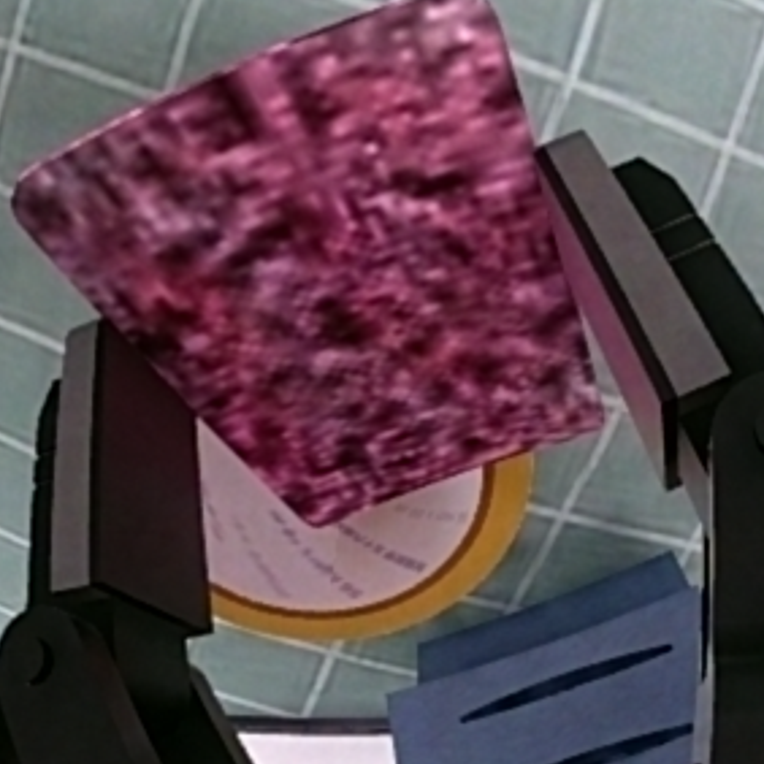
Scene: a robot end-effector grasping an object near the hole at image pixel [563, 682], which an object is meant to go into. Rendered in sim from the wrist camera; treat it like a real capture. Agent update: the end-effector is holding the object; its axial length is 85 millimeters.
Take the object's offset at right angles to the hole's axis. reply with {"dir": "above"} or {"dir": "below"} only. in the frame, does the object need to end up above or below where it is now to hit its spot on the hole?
{"dir": "below"}
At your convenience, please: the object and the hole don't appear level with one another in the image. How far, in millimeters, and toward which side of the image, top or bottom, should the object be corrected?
Toward the bottom, 10.8 mm
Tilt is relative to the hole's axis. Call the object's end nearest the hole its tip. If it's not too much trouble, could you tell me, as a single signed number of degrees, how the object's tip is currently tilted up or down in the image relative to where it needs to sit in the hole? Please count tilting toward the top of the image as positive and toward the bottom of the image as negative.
+9°
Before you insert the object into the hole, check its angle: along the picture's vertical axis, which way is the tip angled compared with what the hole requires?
Up
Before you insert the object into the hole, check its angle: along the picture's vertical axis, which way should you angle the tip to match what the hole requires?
Down
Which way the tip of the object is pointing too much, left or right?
It points too much to the left.
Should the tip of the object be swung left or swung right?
It should be swung right.
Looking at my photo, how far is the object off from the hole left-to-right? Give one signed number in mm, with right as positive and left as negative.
+2.0 mm
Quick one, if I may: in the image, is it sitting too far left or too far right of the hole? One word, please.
right
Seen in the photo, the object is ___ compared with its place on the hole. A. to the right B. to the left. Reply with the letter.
A
